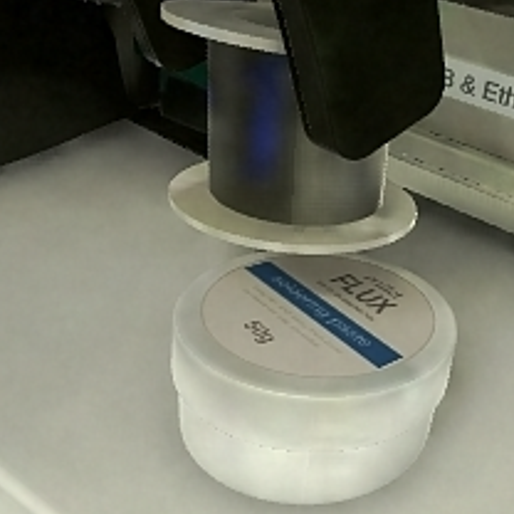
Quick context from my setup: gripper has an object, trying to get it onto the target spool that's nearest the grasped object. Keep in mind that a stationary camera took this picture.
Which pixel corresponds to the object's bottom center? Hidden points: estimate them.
[297, 201]
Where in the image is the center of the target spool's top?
[323, 306]
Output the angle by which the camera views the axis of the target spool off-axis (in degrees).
57°
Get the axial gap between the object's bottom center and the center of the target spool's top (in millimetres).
27.8 mm
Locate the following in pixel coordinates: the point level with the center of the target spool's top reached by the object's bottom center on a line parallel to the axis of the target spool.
[287, 324]
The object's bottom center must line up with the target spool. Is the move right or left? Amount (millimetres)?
Right, 7.0 mm
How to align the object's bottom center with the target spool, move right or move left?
Right
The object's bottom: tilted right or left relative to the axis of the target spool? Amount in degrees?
0°
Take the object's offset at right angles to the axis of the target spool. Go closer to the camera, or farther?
Farther.
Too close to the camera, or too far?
Too close.
